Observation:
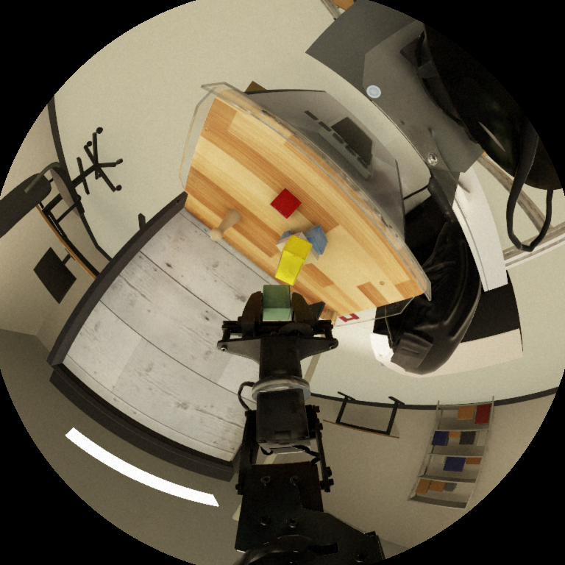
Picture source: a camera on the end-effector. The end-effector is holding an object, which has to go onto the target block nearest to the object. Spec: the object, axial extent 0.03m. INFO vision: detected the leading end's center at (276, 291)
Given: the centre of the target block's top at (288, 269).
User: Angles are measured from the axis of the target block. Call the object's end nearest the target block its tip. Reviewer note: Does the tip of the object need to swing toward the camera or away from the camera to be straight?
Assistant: The tip needs to swing 9° toward the camera.
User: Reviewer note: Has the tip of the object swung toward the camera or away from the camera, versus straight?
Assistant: The tip has swung 9° away from the camera.
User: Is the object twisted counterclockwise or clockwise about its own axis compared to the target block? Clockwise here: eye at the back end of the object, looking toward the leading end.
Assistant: Counterclockwise
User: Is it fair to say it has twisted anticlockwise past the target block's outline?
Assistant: Yes
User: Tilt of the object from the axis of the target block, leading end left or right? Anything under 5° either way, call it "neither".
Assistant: Left
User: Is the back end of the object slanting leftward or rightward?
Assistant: It slants rightward.
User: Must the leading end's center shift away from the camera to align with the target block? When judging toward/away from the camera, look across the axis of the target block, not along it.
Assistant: No
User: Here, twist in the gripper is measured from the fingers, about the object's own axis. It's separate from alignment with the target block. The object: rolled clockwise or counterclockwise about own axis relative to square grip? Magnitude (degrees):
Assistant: Clockwise, 1°
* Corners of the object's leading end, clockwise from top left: (263, 284), (290, 284), (287, 298), (263, 298)
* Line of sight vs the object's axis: 56°
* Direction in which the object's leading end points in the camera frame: [-0.04, -0.80, 0.60]
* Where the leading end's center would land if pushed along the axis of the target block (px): (287, 271)
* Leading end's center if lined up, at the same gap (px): (277, 290)
